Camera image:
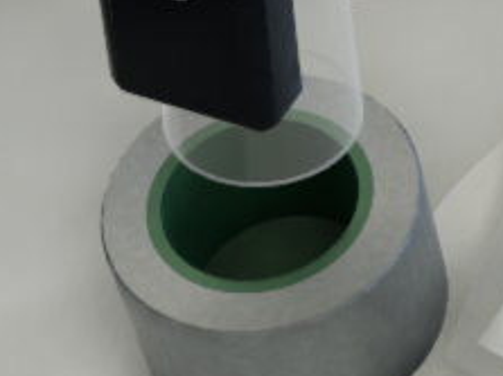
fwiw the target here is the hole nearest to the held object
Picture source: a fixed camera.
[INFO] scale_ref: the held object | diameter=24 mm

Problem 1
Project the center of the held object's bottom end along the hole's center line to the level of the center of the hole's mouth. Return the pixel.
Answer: [295, 223]
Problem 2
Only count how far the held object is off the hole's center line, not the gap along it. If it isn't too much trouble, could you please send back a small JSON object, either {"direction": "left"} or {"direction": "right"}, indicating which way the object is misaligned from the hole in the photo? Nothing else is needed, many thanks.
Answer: {"direction": "right"}
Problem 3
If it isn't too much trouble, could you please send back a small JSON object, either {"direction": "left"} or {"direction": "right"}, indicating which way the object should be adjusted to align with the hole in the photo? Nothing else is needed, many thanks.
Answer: {"direction": "left"}
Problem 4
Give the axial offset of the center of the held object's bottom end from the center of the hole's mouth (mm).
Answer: 22 mm
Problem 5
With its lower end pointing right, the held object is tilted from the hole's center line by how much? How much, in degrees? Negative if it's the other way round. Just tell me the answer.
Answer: -8
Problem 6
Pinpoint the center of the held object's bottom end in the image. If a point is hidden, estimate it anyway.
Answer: [262, 116]
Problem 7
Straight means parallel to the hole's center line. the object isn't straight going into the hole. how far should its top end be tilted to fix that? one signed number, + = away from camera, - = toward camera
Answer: -7°
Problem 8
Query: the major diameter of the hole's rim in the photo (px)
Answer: 202 px
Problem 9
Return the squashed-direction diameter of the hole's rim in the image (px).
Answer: 157 px
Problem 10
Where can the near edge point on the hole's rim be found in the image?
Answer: [282, 275]
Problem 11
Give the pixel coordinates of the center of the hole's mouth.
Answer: [259, 198]
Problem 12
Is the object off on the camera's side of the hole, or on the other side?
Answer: the camera's side
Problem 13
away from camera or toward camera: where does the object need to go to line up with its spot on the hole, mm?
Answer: away from camera, 5 mm
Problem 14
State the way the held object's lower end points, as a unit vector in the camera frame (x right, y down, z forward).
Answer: [0.12, 0.70, 0.70]
